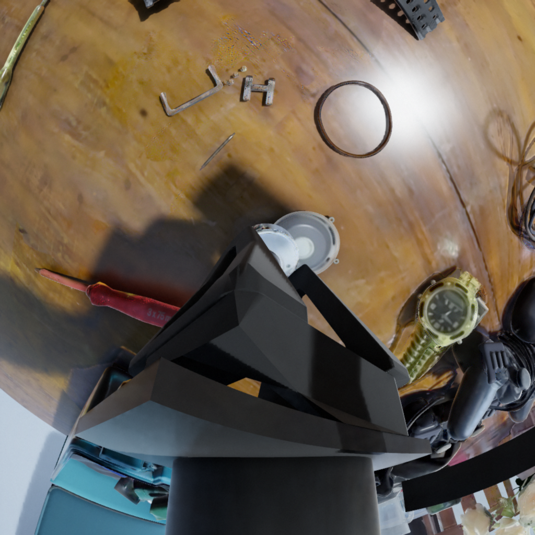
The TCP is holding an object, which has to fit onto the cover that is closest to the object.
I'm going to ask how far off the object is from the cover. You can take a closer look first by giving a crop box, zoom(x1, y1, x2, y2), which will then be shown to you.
zoom(160, 110, 430, 380)
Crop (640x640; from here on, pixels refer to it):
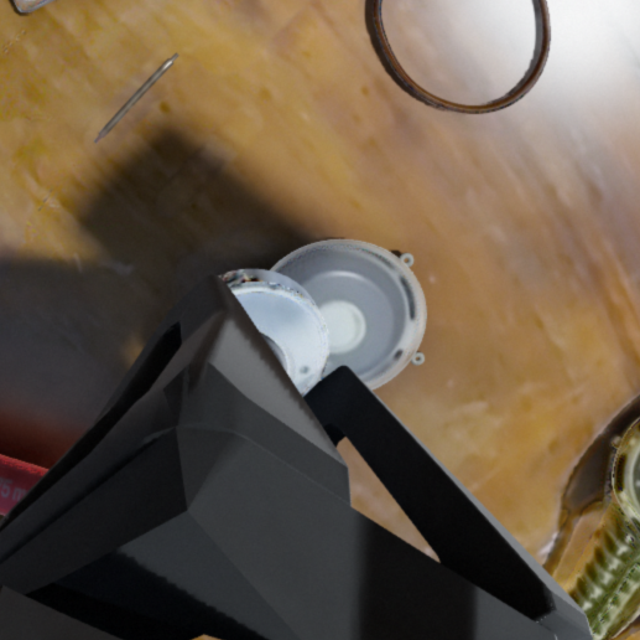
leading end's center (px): (247, 340)
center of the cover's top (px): (335, 330)
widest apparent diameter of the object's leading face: 153 px
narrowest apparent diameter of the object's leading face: 133 px
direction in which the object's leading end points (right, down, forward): [-0.16, -0.51, 0.84]
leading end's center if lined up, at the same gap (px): (338, 338)
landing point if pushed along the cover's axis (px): (247, 332)
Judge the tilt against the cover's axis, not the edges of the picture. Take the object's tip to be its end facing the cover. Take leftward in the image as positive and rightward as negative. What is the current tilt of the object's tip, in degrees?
6.9°
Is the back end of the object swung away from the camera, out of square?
Yes
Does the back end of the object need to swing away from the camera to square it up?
No
